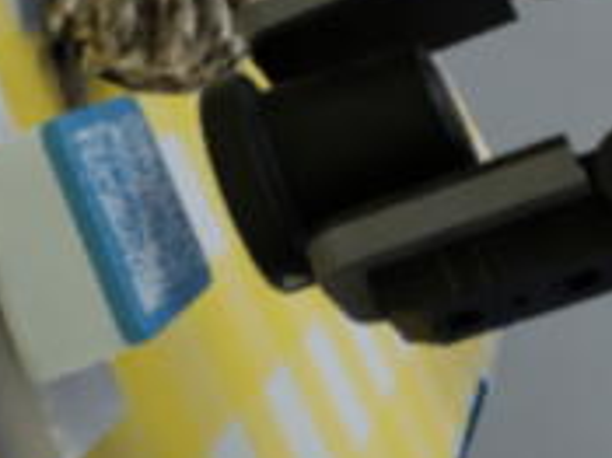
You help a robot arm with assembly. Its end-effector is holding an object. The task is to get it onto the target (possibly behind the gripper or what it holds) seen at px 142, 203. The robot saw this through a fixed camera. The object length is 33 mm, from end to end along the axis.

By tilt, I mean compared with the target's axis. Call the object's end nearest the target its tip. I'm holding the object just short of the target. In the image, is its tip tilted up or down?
Up
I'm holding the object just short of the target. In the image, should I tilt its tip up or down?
Down
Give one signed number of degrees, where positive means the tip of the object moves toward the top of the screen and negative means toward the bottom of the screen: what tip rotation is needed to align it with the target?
-2
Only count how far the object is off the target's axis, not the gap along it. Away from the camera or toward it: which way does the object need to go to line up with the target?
toward
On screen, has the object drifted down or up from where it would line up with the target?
Down
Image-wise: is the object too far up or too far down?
Too far down
